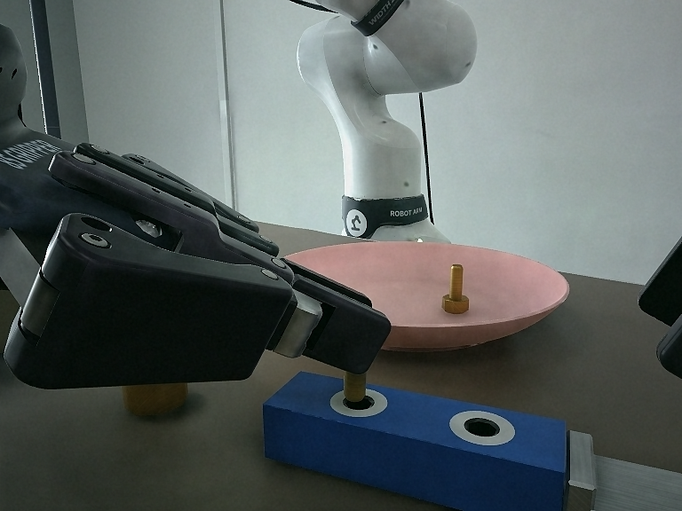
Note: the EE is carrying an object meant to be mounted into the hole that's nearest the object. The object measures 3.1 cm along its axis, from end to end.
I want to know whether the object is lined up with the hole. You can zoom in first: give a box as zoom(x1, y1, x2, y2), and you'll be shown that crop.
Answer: zoom(290, 340, 390, 440)
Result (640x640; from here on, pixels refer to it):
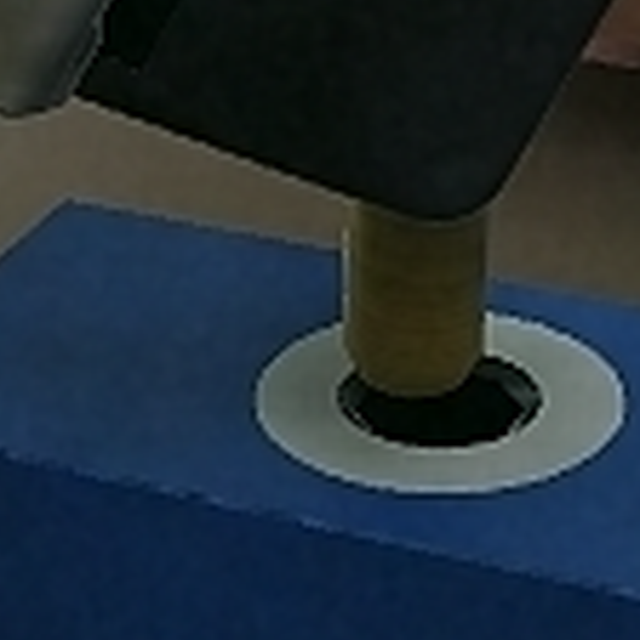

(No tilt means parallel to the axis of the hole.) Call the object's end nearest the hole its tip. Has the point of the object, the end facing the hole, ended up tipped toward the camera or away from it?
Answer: Away from it

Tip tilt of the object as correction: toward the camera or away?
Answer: As correction, the tip should be tilted 4° toward the camera.

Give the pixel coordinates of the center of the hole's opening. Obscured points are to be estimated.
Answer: (440, 396)

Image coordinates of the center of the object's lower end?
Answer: (411, 370)

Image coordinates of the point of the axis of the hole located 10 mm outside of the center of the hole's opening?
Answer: (439, 235)

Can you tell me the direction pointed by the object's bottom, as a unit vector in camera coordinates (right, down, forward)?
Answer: [-0.03, 0.96, 0.29]

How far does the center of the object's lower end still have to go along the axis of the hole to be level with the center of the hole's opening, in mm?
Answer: 2.0 mm

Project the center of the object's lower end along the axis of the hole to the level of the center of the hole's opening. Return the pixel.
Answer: (411, 403)

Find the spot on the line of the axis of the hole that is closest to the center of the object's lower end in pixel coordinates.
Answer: (440, 363)
